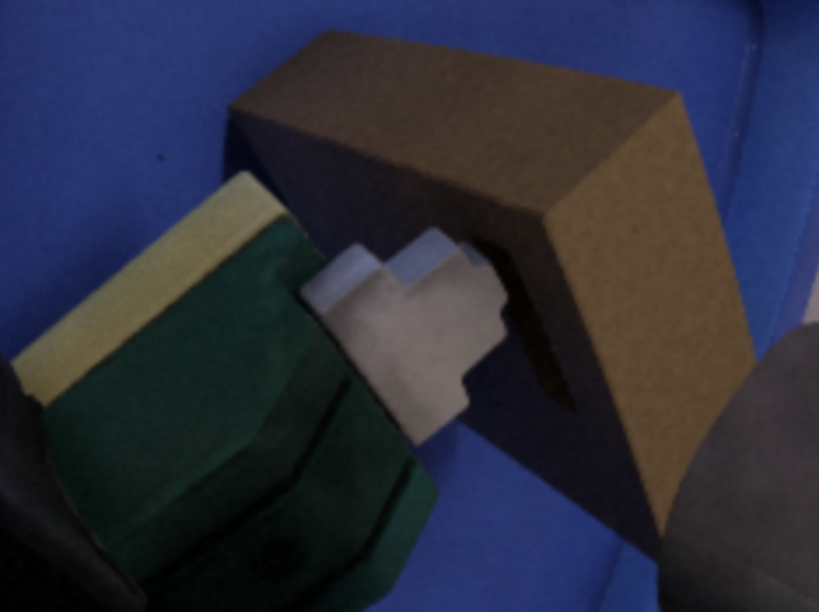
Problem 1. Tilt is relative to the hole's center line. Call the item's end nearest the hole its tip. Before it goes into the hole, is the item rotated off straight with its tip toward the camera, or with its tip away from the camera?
It's rotated with its tip toward the camera.
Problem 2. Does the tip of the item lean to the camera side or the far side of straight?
It leans to the camera side, by 10°.
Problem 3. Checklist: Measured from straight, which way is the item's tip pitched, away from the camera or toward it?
The tip is pitched 10° toward the camera.
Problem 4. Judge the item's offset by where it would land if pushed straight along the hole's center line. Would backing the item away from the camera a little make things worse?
No
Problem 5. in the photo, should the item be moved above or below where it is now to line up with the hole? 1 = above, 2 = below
2
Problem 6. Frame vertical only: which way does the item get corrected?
Toward the bottom
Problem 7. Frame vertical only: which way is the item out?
Toward the top
